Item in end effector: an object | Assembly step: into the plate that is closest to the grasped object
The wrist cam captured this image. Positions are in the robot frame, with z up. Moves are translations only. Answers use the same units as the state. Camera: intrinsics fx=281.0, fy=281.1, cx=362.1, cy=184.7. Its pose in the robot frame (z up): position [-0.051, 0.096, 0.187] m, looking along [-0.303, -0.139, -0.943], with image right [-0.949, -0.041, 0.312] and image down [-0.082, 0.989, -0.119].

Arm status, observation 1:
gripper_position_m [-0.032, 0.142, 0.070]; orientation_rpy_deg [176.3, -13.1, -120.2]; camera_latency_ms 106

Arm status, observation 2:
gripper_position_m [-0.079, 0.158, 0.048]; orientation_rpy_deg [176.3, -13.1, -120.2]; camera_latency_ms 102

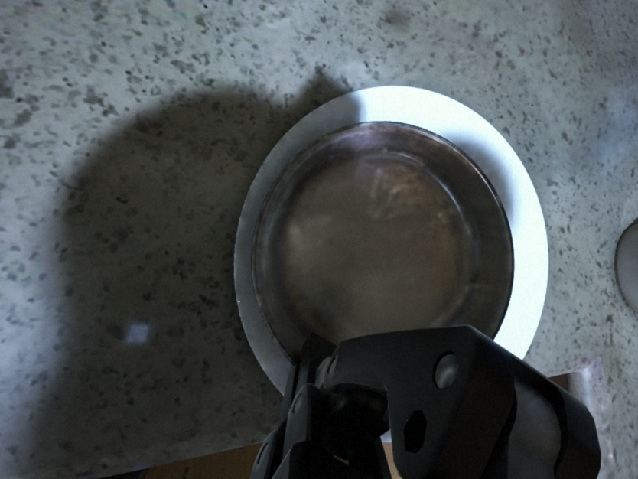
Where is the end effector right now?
[-0.079, 0.158, 0.048]

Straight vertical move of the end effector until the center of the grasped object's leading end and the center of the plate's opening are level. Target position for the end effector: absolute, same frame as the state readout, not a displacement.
[-0.079, 0.158, 0.037]

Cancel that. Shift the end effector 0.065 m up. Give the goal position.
[-0.079, 0.158, 0.113]

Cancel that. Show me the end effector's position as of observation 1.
[-0.032, 0.142, 0.070]
